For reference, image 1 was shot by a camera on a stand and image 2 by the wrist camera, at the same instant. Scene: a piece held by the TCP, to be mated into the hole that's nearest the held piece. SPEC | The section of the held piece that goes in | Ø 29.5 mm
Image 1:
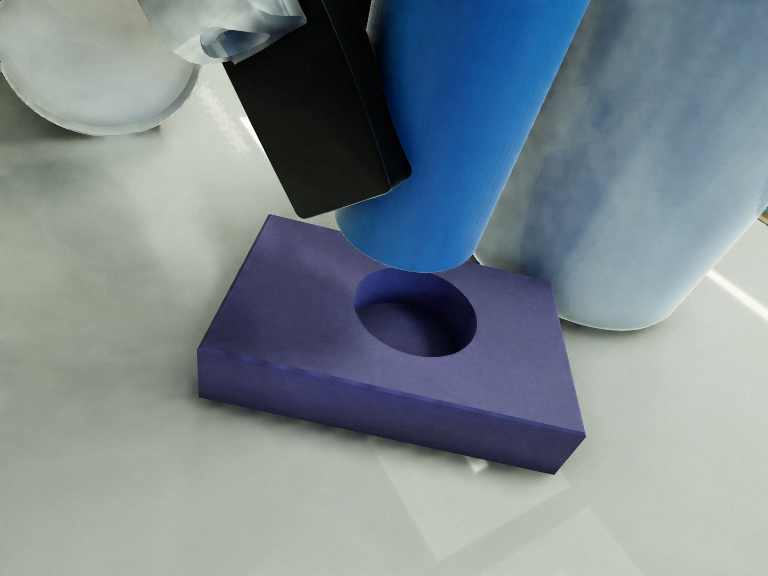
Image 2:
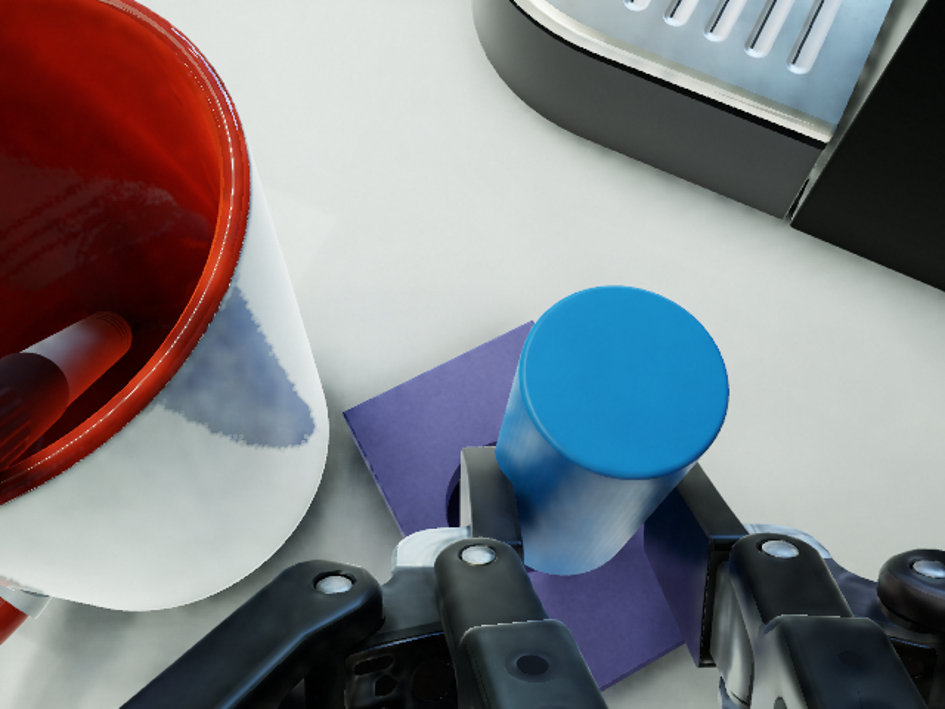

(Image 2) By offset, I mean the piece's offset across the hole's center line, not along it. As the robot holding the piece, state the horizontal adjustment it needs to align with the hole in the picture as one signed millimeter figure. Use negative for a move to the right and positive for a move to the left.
+7.7 mm
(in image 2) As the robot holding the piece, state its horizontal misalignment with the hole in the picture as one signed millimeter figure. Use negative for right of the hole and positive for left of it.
-7.7 mm
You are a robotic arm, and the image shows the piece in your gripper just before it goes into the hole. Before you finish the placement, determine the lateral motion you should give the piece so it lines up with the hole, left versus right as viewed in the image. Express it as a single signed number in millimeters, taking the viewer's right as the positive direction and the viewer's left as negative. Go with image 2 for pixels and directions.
-7.7 mm
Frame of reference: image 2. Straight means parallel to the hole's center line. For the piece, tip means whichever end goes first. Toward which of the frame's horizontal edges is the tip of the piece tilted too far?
Toward the bottom edge
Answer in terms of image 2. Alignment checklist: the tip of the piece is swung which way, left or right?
left
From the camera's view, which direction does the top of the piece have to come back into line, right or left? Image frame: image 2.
Left
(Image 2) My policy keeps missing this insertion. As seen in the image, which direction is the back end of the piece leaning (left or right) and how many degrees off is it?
Right, 3.5 degrees
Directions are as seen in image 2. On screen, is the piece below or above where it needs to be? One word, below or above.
below
